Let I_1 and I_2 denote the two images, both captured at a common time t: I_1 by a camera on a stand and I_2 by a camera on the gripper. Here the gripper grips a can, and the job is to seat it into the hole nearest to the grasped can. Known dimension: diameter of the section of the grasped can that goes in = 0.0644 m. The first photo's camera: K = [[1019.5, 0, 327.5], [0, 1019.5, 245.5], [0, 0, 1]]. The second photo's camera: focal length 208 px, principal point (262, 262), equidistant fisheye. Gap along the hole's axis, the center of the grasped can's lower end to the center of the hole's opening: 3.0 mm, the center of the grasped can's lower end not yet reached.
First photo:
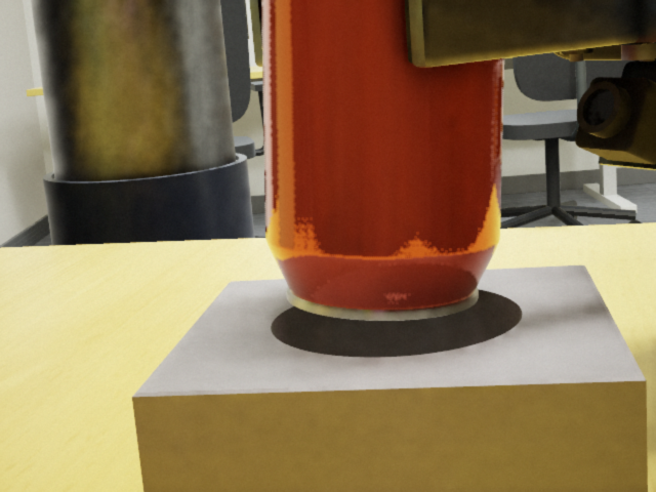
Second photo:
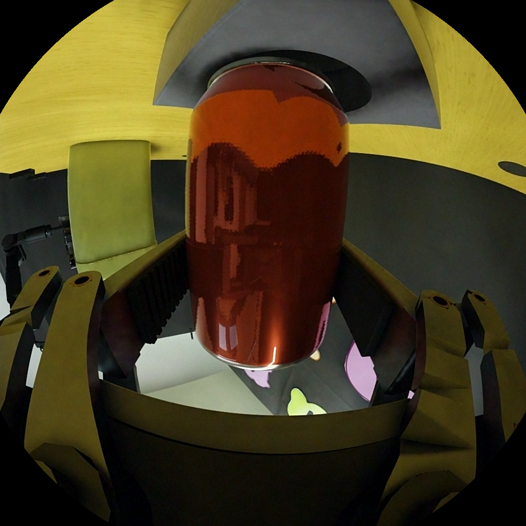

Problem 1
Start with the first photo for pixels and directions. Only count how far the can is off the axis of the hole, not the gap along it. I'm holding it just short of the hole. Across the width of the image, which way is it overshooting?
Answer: To the left.
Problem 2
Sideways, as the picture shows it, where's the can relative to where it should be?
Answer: Too far left
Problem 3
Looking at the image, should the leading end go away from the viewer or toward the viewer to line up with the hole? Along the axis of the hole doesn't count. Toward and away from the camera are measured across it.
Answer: toward
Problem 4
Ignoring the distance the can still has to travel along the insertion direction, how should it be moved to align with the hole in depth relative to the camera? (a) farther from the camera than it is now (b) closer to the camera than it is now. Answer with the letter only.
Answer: b
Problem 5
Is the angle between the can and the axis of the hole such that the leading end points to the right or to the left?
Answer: left
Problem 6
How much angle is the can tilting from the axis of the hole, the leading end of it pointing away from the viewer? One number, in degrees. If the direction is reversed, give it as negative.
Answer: -1.6
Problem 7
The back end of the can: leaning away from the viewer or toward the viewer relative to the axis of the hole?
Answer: away
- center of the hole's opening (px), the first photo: (395, 316)
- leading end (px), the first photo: (381, 296)
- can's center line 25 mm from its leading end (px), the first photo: (382, 208)
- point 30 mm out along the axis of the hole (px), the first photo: (388, 207)
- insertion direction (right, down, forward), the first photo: [0.08, 0.97, 0.21]
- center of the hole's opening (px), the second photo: (294, 91)
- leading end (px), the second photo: (271, 91)
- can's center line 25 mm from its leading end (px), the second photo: (268, 142)
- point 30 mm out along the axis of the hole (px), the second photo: (291, 151)
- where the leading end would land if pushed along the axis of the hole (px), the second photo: (271, 85)
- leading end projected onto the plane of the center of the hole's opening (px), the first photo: (382, 307)
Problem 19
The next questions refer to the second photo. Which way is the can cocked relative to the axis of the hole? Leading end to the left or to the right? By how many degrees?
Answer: 1.2° left
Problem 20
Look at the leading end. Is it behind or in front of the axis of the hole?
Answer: in front
